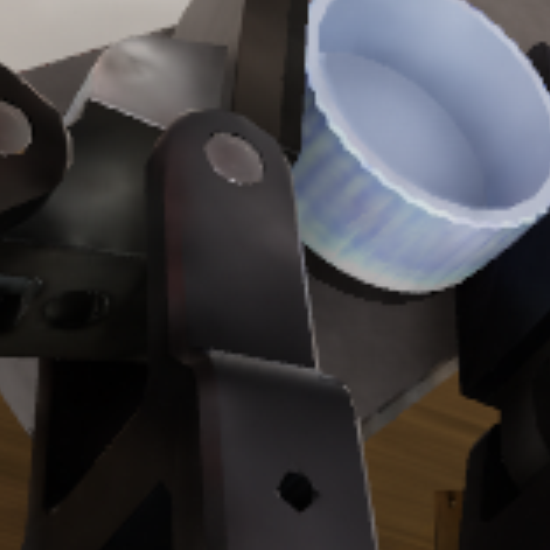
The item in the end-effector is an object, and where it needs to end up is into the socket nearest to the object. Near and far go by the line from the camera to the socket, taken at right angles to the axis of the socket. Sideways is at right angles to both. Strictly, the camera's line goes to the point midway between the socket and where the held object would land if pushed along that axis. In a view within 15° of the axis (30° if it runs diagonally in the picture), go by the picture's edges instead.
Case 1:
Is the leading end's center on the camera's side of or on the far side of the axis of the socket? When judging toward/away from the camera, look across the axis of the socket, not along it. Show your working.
Leading end at (369, 163), socket at (352, 182)
Gap along the axis ≈ 15.9 mm
Pushed straight in, it lands at (303, 245)
Its miss has a component of 79.8 px towards the camera
Scale that way ≈ 5.74 px/mm
Offset = 79.8 / 5.74 = 13.9 mm
Answer: camera's side
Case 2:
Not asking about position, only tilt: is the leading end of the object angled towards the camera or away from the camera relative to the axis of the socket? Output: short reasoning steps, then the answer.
If it were straight, the object would be seen about 50° from end-on
It's seen about 48° from end-on
Its tail end leans 50 - 48 = 2° towards the camera, so its leading end points away from the camera
Answer: away
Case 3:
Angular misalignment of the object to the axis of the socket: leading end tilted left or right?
left
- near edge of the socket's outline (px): (289, 260)
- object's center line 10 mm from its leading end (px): (417, 111)
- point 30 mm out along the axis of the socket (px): (480, 26)
